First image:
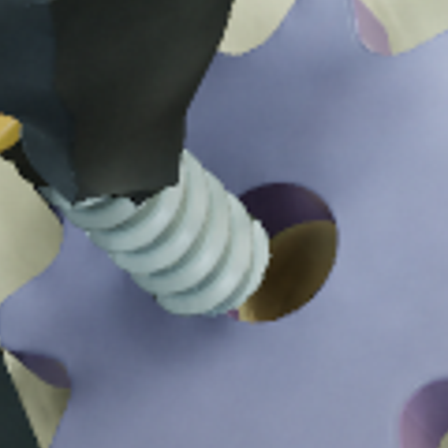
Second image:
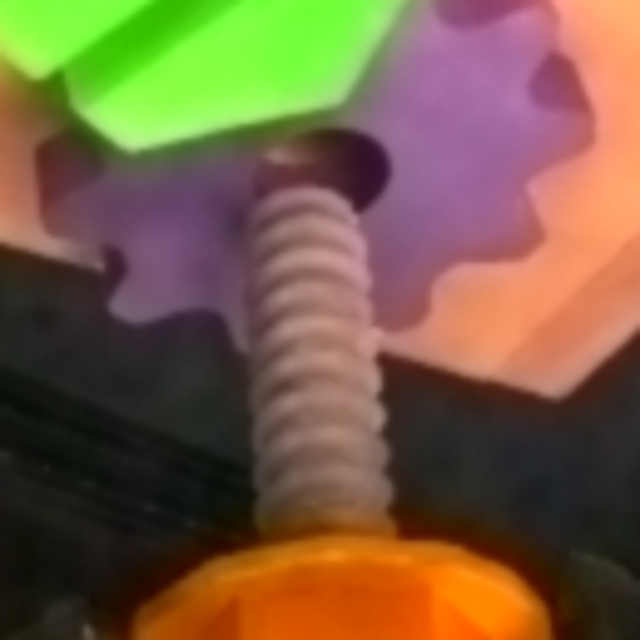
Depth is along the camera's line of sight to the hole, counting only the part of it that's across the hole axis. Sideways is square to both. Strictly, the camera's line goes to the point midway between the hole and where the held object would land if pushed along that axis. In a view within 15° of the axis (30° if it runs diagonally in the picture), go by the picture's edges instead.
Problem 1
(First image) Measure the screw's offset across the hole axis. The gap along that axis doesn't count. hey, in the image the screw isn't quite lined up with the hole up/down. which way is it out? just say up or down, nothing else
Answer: down
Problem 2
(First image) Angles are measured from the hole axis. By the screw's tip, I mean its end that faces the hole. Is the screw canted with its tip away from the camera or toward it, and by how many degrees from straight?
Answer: Tip toward the camera, 7°
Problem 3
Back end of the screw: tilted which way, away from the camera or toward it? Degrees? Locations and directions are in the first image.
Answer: Away from the camera, 7°
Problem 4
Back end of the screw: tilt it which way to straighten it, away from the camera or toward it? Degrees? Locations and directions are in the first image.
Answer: Toward the camera, 7°
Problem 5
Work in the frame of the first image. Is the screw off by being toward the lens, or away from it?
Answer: Away from the lens, 1.7 mm.
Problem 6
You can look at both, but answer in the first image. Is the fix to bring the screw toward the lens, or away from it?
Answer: Toward the lens, 1.7 mm.
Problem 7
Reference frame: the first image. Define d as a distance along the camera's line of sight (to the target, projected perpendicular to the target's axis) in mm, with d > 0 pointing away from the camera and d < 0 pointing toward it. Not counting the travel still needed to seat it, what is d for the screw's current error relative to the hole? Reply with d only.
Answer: 1.7
